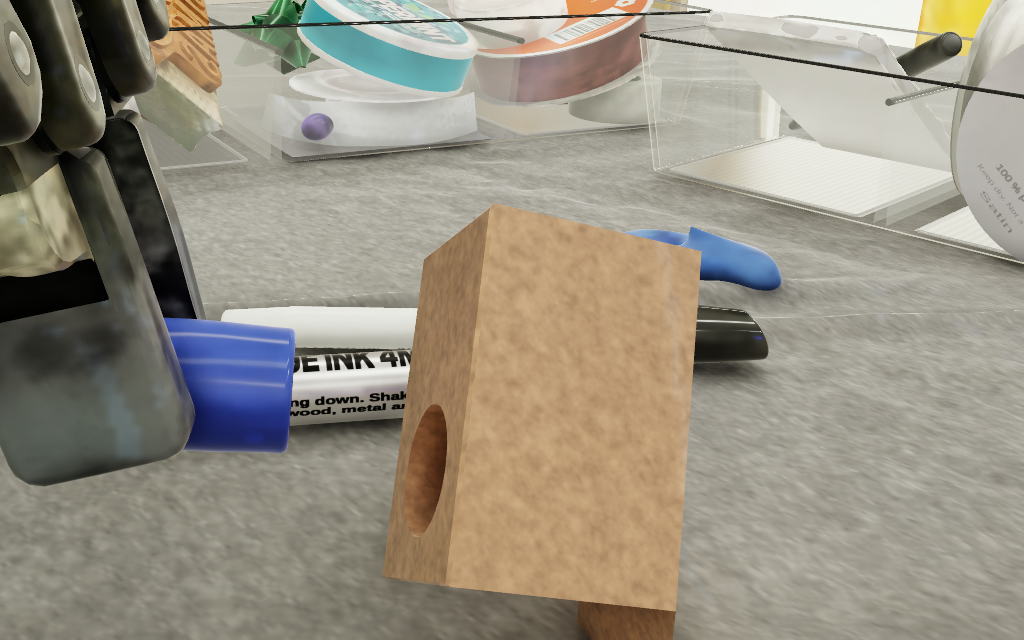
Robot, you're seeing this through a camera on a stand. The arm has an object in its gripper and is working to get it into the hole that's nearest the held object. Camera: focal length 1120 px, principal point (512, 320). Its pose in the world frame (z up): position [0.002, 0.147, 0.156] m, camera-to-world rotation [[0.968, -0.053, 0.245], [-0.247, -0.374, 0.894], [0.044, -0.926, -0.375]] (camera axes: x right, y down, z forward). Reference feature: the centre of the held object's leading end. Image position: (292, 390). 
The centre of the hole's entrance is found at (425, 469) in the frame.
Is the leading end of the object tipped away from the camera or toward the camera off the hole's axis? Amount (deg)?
toward, 10°
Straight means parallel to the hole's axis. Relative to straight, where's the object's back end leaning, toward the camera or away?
It's leaning away from the camera.
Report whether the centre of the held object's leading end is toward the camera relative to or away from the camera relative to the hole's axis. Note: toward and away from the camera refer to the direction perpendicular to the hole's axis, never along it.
toward
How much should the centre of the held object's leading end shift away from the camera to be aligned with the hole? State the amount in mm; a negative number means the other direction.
3.8
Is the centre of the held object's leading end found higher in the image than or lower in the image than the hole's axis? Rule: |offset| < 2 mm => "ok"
higher
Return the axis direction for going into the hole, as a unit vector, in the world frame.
[0.97, 0.00, -0.25]
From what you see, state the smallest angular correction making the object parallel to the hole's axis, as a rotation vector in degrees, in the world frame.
[2, 9, 6]
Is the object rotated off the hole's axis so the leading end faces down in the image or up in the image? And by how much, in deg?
up, 6°
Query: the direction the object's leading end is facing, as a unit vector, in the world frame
[0.99, -0.11, -0.09]
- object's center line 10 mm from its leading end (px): (217, 386)
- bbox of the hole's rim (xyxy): [404, 404, 447, 537]
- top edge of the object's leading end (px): (296, 328)
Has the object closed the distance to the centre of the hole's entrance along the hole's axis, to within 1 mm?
no
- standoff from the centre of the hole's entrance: 21.6 mm
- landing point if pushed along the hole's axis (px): (441, 415)
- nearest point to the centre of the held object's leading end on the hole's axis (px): (277, 448)
